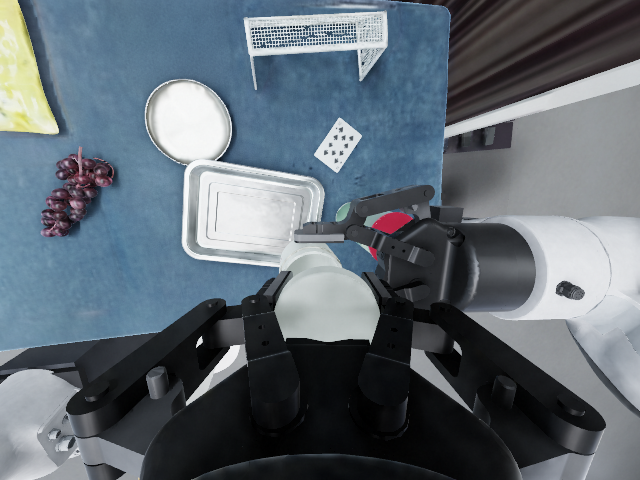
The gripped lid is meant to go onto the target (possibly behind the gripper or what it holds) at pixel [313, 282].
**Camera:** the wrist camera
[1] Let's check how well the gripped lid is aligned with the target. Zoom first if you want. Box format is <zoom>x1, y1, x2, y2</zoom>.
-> <zoom>240, 210, 410, 380</zoom>
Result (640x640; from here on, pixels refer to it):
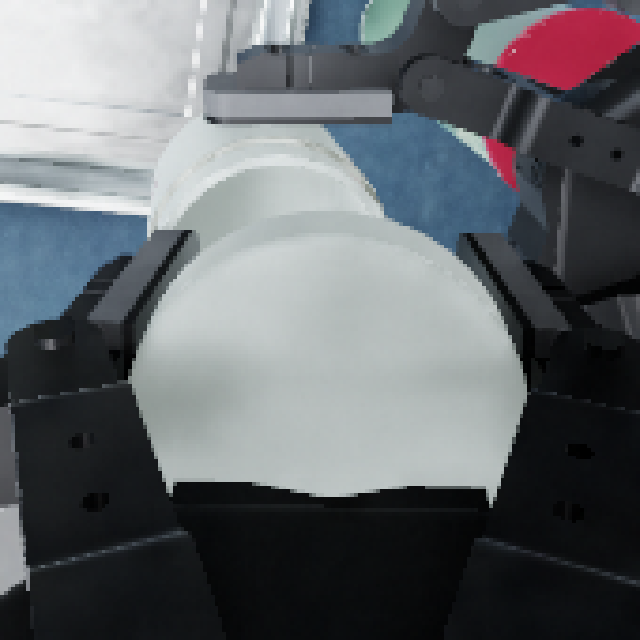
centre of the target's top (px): [275, 274]
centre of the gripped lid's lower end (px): [326, 386]
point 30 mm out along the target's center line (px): [300, 354]
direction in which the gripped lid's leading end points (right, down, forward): [0.03, -0.23, 0.97]
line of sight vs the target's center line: 24°
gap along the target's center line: 39.1 mm
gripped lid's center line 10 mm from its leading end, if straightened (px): [340, 426]
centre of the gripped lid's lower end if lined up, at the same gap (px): [310, 385]
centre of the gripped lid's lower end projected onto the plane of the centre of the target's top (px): [288, 275]

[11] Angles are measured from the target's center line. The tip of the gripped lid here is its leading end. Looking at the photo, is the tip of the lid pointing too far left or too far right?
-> It's pointing too far right.
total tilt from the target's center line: 10°
